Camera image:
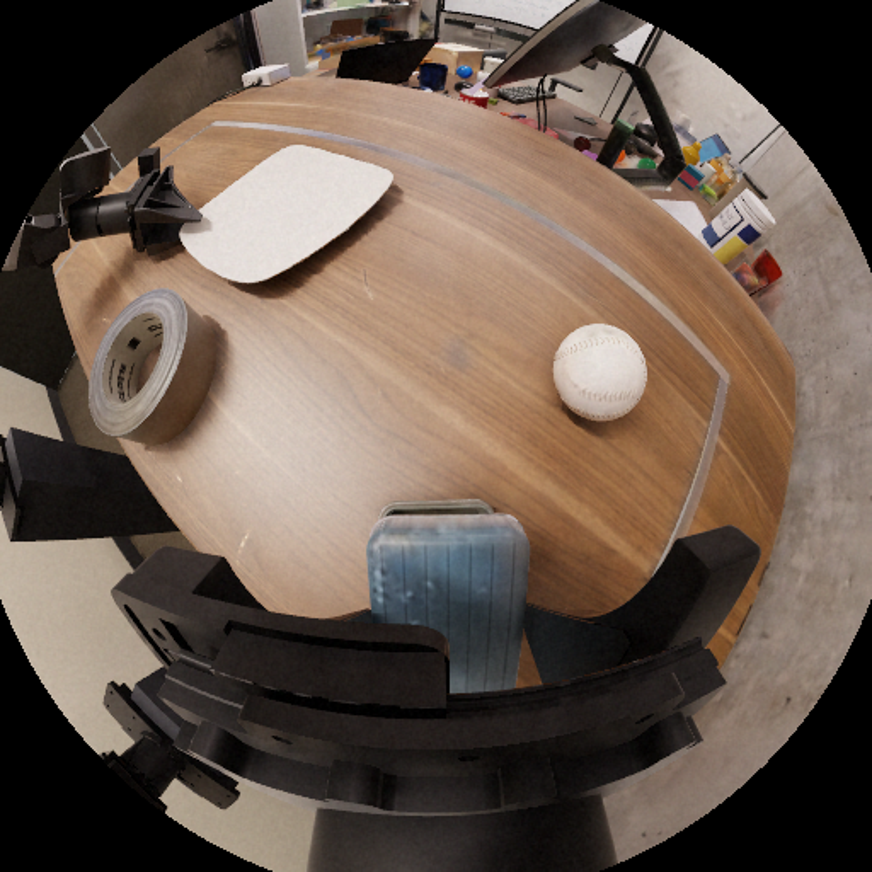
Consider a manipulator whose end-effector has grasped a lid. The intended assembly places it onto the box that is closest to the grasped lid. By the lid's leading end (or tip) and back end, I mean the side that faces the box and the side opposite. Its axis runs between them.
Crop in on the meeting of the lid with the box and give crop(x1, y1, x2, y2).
crop(270, 430, 610, 770)
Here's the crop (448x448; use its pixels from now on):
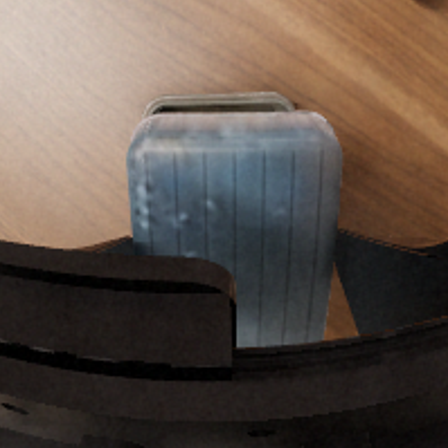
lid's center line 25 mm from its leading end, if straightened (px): (241,273)
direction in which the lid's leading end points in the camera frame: [0.01, 0.01, 1.00]
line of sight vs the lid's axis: 32°
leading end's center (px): (233,248)
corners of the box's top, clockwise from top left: (145,101), (294,97), (294,302), (154,311)
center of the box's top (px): (223,212)
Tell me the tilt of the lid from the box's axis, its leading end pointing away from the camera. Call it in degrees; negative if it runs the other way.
-9
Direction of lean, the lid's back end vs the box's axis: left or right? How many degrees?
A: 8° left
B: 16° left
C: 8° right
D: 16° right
A
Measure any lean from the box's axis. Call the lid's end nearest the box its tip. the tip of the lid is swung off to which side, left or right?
right
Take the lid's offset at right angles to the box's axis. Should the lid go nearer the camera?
Yes
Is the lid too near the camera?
No
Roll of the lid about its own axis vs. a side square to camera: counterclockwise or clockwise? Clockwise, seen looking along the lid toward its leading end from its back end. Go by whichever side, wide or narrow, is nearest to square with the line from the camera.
clockwise
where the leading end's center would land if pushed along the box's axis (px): (224,220)
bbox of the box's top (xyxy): [145, 97, 294, 311]
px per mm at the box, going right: 2.0
